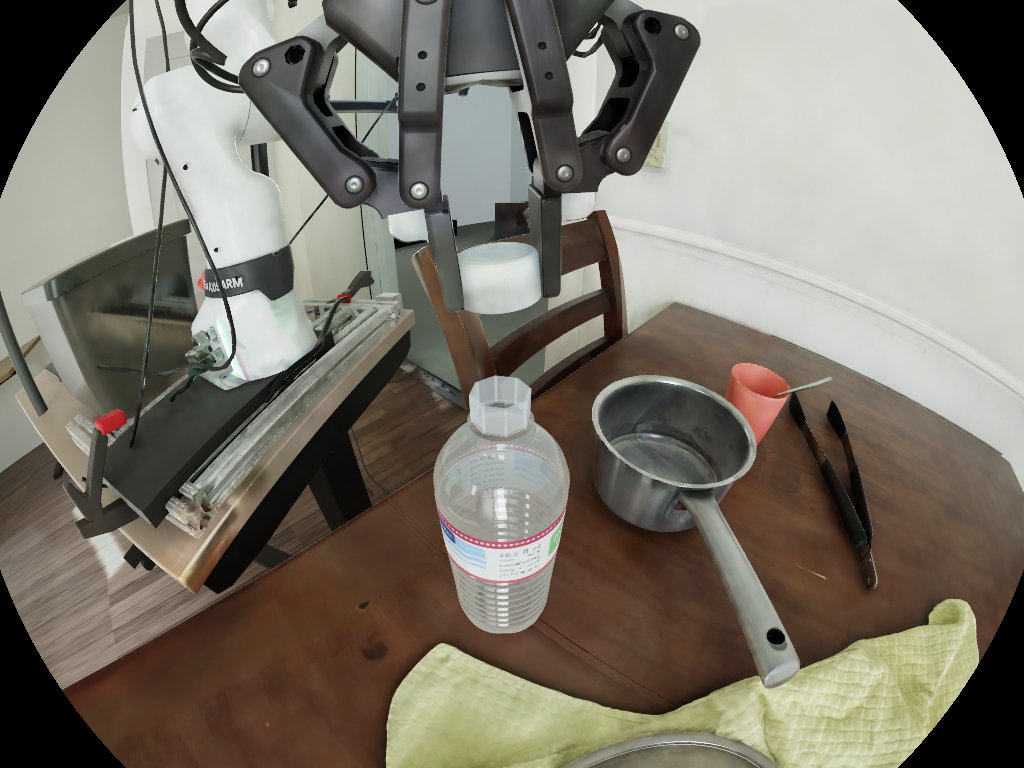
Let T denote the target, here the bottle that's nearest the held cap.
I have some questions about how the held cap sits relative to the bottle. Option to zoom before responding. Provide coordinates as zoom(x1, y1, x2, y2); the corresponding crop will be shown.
zoom(390, 170, 670, 450)
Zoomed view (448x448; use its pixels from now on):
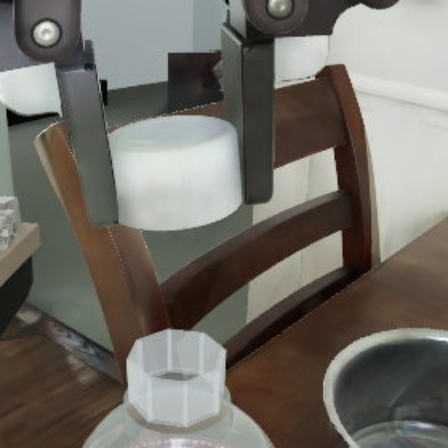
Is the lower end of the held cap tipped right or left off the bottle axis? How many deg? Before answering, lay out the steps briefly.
Lower end at (175, 202)
10 mm back along its center line: (171, 160)
If it were straight, that would be at (175, 159)
The difference has a component of 4.4 px left
At about 4.59 px/mm, that's 4.4 / 4.59 = 1.0 mm
Its tail end leans asin(1.0 / 10) = 6° that way, so its lower end points right
Answer: right, 6 degrees
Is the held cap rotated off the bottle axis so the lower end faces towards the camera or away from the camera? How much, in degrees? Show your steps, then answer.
Lower end at (175, 202)
10 mm back along its center line: (171, 160)
If it were straight, that would be at (175, 159)
The difference has a component of 0.7 px towards the camera
At about 1.23 px/mm, that's 0.7 / 1.23 = 0.6 mm
Its tail end leans asin(0.6 / 10) = 3° that way, so its lower end points away from the camera
Answer: away, 3 degrees
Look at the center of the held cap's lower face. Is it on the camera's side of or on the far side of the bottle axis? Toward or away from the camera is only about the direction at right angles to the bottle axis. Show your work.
Lower end at (175, 202), bottle at (177, 354)
Gap along the axis ≈ 36.7 mm
Pushed straight on, it lands at (176, 339)
Its miss has a component of 15.6 px away from the camera
Scale that way ≈ 2.22 px/mm
Offset = 15.6 / 2.22 = 7.0 mm
Answer: far side
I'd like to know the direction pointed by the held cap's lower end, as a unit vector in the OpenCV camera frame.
[0.08, 0.80, 0.59]
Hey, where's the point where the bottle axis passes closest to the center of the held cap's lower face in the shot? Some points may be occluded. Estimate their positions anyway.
(176, 213)
